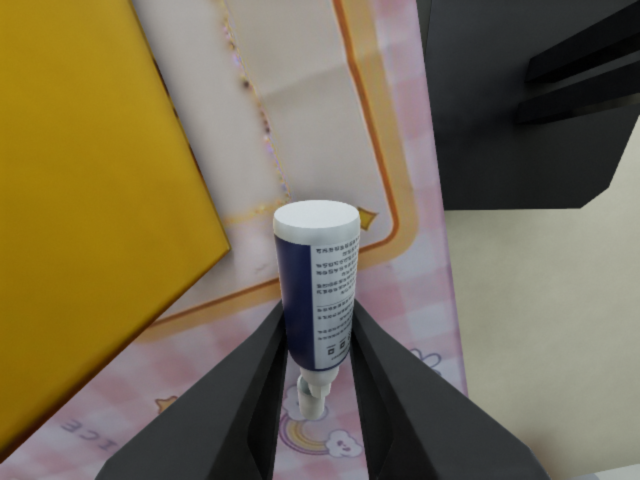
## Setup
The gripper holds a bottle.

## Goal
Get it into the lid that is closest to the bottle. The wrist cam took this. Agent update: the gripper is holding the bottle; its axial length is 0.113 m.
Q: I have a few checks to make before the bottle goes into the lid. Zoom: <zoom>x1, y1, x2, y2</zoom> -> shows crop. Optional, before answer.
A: <zoom>280, 310, 410, 440</zoom>
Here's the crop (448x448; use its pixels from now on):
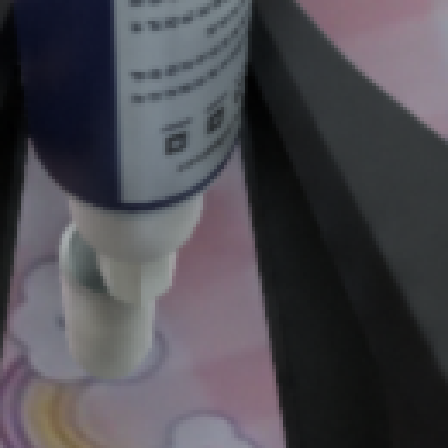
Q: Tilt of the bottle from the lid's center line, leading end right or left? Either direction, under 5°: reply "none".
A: none
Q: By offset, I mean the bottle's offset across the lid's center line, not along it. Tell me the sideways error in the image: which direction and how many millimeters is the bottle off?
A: Right, 5.4 mm
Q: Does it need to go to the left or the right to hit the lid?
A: left
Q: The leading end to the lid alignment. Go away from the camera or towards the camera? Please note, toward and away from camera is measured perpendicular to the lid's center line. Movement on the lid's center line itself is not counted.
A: away
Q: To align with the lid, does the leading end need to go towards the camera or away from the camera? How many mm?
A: away, 6.1 mm
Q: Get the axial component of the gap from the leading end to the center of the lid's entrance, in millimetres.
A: 5.0 mm
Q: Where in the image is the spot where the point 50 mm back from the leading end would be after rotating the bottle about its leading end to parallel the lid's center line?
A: (135, 29)
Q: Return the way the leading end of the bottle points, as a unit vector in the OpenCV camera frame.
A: [0.01, 0.89, 0.46]
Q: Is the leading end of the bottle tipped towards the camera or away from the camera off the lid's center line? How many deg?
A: away, 9°
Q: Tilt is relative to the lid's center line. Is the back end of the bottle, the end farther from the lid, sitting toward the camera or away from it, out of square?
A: Toward the camera
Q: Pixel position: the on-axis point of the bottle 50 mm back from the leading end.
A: (134, 70)
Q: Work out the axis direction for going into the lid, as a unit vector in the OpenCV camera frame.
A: [0.01, 0.95, 0.31]
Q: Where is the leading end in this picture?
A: (137, 261)
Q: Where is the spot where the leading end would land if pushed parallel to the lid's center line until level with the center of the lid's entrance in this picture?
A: (137, 282)
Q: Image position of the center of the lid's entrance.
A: (107, 250)
